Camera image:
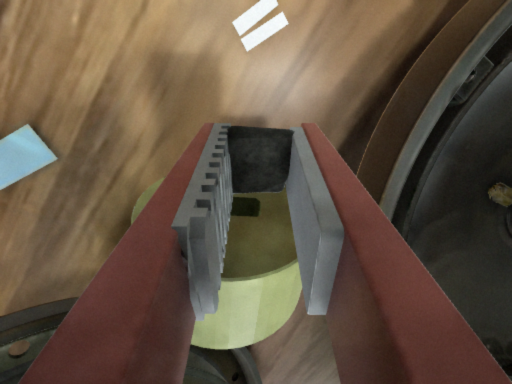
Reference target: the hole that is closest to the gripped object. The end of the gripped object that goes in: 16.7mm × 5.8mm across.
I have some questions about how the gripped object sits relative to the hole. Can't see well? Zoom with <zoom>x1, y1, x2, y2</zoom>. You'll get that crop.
<zoom>150, 50, 400, 300</zoom>
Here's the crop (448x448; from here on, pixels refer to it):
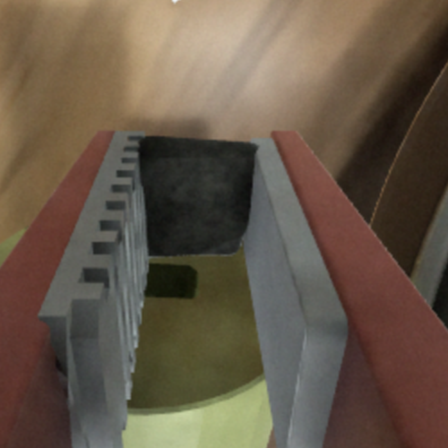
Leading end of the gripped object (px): (190, 249)
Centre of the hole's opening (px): (141, 278)
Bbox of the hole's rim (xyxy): [83, 260, 199, 298]
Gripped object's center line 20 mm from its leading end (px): (202, 153)
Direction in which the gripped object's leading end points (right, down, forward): [-0.08, 0.63, 0.78]
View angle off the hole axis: 53°
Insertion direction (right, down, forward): [-0.10, 0.83, 0.55]
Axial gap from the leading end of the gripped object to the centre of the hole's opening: 1.2 cm
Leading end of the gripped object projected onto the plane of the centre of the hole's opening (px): (183, 305)
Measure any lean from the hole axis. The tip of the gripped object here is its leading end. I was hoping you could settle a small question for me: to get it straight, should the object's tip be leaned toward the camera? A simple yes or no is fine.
Yes
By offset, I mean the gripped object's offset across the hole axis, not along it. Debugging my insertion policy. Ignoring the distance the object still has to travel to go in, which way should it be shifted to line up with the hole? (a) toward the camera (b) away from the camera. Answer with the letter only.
b
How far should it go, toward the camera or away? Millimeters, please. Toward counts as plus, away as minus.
-7 mm
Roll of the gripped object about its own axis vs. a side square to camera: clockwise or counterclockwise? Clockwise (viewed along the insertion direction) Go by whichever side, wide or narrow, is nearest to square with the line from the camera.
Counterclockwise
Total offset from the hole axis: 1.0 cm
